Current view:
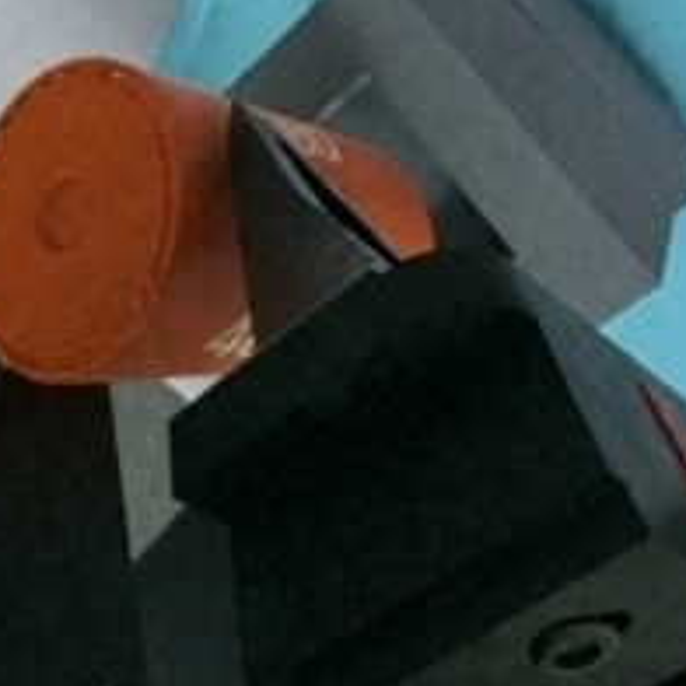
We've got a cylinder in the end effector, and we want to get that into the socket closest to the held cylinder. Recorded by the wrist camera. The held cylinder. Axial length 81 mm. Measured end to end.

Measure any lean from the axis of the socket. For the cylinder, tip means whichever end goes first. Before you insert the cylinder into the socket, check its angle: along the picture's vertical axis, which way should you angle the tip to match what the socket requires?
Up

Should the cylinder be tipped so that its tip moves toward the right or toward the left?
Its tip should move toward the left.

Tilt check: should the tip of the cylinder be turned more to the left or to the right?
left
